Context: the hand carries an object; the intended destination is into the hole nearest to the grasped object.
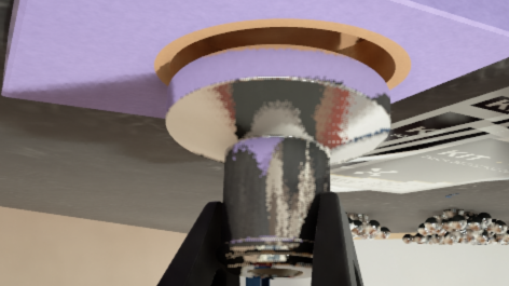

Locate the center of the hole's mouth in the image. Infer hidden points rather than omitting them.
(282, 75)

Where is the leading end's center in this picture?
(278, 104)

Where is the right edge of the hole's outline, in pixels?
(393, 75)

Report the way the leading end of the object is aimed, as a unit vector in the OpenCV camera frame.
[0.02, -0.93, 0.38]

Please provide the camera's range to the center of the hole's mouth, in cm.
14.2 cm

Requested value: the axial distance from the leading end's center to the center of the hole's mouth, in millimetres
7

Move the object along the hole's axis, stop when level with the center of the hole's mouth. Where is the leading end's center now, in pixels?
(278, 76)

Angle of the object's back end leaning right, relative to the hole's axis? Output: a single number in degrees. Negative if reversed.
-0.9

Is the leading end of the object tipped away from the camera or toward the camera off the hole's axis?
away

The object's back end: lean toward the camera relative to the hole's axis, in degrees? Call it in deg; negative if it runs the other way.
9.3

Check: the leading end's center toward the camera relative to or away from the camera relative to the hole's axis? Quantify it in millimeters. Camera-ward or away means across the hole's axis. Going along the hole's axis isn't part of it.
1 mm away
